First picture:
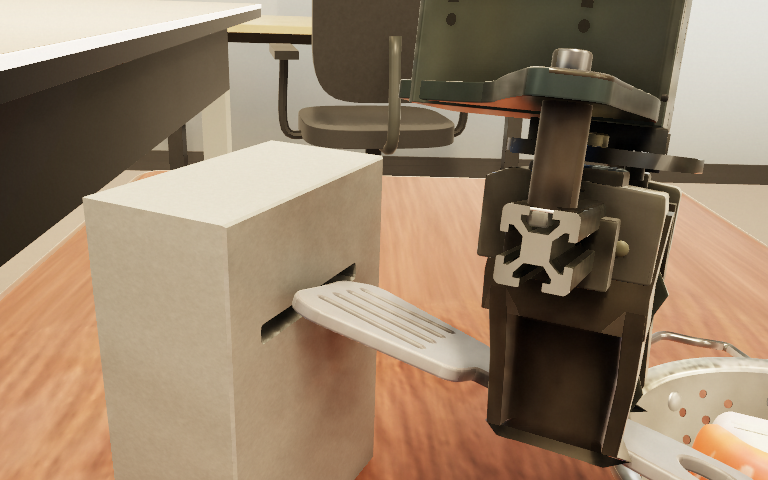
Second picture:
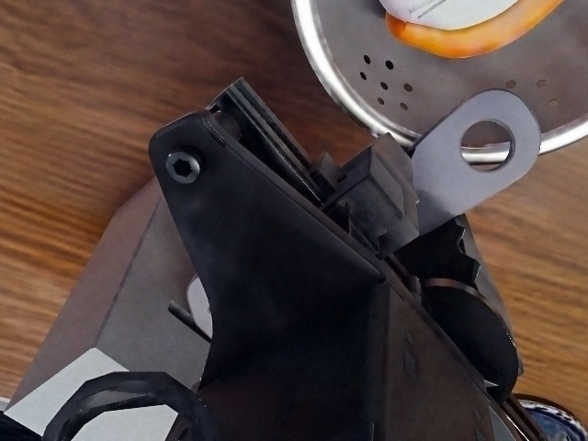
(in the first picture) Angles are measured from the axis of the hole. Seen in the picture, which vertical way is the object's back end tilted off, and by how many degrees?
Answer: Down, 12°
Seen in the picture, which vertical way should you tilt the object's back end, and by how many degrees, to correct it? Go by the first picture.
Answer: Up, 12°
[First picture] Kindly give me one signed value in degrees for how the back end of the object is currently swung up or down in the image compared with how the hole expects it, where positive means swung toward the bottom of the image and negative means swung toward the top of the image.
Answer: +12°
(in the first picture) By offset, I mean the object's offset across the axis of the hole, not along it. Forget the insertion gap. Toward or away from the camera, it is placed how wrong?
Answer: Too far away from the camera
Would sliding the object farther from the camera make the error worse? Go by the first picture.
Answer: Yes
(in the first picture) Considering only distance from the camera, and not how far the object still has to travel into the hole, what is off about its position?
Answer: It is too far from the camera
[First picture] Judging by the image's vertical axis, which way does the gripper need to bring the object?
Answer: Down
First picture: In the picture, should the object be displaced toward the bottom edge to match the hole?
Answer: Yes
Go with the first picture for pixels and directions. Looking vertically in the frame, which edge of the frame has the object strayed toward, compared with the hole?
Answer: The top edge
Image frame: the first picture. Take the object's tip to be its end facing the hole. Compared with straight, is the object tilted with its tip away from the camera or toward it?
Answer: It's tilted with its tip toward the camera.
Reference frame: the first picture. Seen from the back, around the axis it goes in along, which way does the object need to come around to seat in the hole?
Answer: Counterclockwise
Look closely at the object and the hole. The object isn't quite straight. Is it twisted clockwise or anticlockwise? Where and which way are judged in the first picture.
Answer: clockwise
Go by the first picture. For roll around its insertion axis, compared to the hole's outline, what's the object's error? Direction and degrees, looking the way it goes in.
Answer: Clockwise 17°
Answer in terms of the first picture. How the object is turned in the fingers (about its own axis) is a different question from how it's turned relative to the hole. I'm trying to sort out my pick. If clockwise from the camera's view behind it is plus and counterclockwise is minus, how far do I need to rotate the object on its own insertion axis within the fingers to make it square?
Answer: -5°
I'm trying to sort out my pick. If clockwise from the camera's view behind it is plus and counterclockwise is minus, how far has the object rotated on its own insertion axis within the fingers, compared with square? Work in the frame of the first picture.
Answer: 5°
